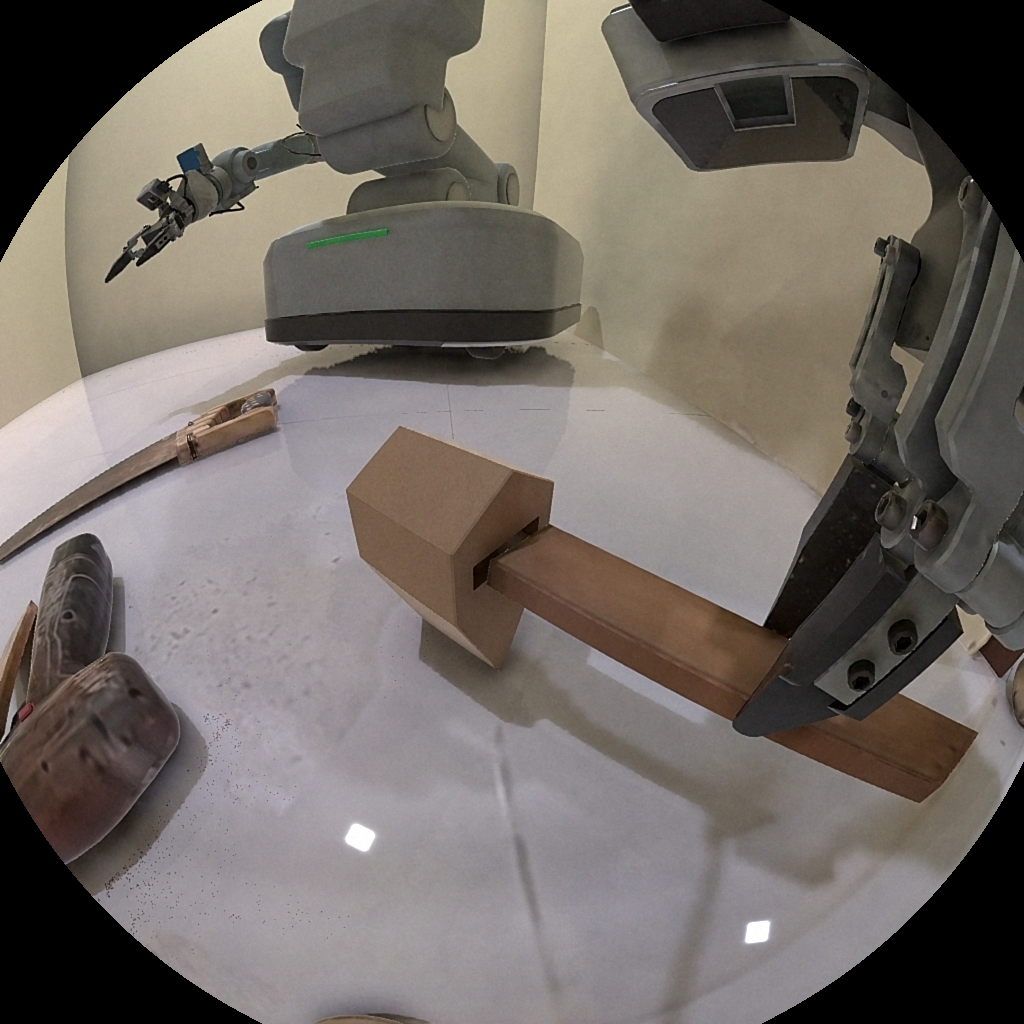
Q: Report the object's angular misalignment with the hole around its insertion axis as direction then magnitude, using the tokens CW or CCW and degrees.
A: CW 9
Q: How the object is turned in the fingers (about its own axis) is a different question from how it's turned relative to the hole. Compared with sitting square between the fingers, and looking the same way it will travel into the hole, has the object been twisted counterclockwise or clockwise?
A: clockwise
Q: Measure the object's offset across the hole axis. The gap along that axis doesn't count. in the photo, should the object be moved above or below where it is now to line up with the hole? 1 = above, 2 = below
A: 2
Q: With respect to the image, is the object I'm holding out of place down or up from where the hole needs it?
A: up
